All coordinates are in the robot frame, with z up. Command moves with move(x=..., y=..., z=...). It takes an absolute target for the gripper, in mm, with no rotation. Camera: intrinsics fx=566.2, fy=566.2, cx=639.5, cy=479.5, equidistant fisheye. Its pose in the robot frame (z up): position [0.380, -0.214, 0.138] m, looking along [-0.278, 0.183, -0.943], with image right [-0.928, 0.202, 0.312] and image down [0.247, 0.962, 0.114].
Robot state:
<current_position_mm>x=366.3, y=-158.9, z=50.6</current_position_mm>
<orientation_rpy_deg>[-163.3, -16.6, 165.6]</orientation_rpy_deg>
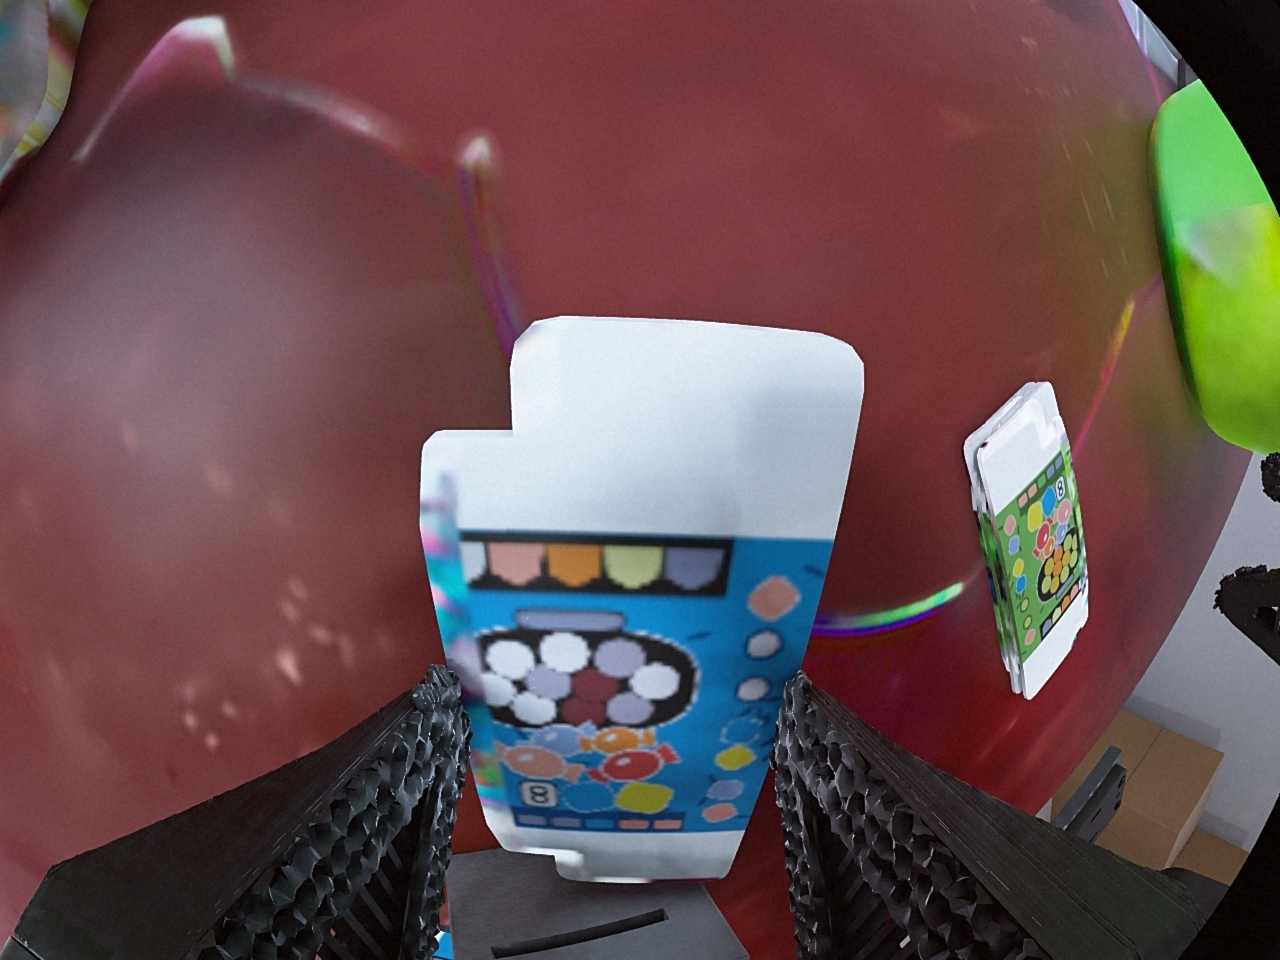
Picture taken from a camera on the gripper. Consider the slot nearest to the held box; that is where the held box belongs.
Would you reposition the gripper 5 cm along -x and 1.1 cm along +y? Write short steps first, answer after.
Now at x=366.3, y=-158.9, z=50.6
Move by x=-50.0, y=11.0, z=0.0
x: 366.3 - 50.0 = 316.3
y: -158.9 + 11.0 = -147.9
z: 50.6 + 0.0 = 50.6
Answer: move(x=316.3, y=-147.9, z=50.6)
